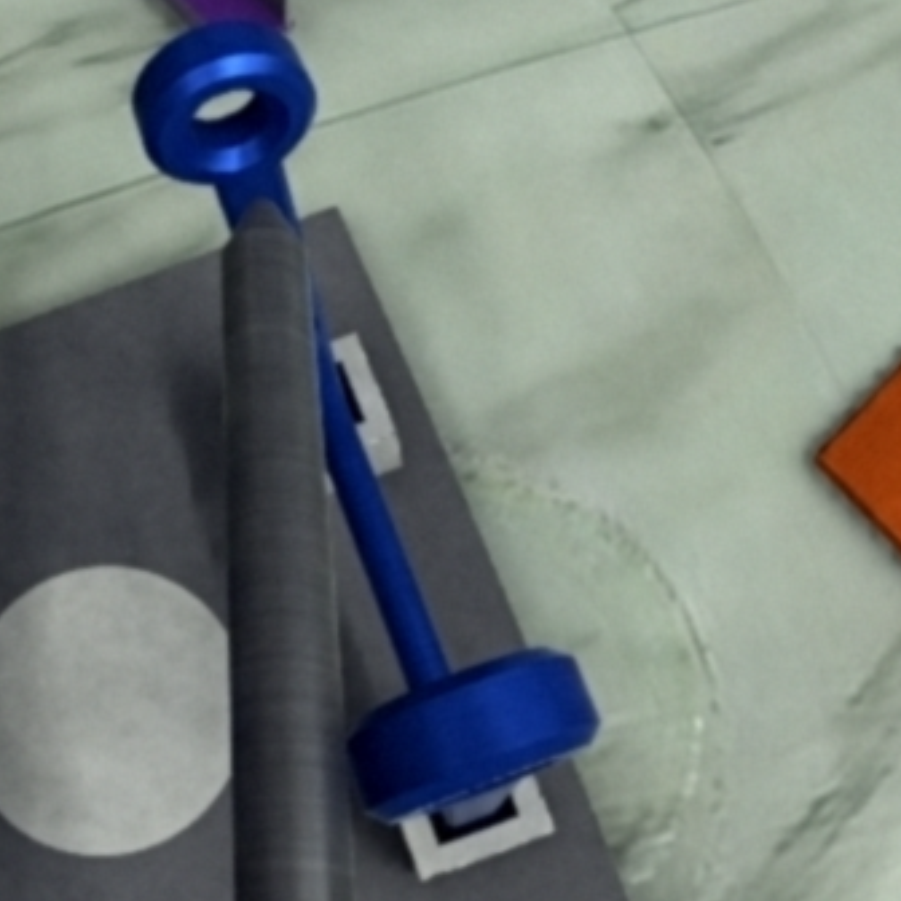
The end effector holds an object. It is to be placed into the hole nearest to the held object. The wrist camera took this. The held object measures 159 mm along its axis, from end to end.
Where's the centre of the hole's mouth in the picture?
[235, 132]

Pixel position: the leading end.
[261, 207]

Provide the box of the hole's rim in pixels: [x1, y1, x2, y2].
[183, 92, 285, 169]

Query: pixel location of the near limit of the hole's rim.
[221, 97]

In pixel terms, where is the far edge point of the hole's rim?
[247, 164]

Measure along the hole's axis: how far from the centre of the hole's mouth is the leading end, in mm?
15.5 mm

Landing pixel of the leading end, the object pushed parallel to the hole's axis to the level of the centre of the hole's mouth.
[231, 132]

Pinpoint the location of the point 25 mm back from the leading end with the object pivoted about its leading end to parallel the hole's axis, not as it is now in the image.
[317, 349]

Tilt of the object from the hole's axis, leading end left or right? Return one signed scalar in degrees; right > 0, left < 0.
13

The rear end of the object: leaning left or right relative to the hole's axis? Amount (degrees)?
left, 13°

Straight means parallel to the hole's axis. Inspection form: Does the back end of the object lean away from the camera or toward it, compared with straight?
The back end leans 8° toward the camera.
